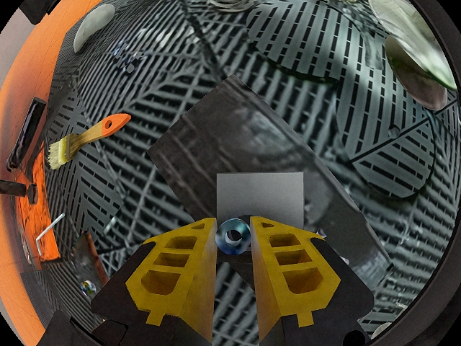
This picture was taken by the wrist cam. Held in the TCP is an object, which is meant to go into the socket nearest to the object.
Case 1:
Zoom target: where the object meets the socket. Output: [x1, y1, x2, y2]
[190, 170, 290, 270]
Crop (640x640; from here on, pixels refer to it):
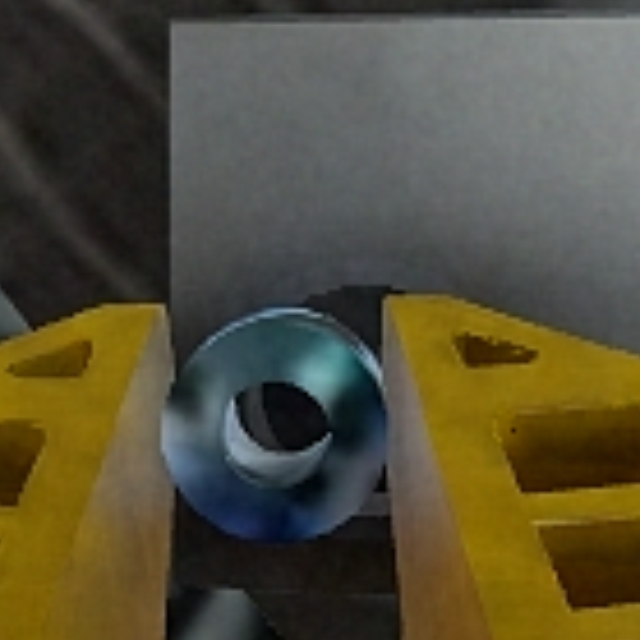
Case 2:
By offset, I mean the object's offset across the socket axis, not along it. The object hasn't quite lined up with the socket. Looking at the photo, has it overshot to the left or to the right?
It has overshot to the left.
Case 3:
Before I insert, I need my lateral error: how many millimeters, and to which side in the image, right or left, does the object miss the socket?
6.3 mm, left
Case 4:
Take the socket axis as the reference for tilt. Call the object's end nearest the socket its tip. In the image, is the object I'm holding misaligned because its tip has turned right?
No
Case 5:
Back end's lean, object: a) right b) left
a
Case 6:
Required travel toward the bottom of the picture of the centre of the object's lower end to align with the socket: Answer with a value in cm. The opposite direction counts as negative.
0.17
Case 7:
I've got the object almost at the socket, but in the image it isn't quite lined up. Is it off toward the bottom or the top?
top
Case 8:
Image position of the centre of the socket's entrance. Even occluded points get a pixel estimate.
(365, 403)
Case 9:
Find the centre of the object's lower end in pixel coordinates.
(286, 404)
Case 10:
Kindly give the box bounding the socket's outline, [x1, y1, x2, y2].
[246, 285, 486, 516]
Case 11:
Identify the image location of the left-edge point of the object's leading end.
(186, 402)
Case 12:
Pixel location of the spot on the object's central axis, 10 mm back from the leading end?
(277, 427)
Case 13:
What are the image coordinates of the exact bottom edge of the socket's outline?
(363, 517)
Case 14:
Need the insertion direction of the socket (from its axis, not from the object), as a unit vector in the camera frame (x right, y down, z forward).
[0.17, 0.09, 0.98]
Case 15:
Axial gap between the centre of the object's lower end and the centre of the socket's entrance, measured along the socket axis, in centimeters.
Unclear when looking along the axis: probably 0.30 to 1.60 cm. A look from the side would help.
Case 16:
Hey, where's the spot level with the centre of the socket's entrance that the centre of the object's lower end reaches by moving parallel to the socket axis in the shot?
(299, 385)
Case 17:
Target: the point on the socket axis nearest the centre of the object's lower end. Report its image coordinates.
(356, 425)
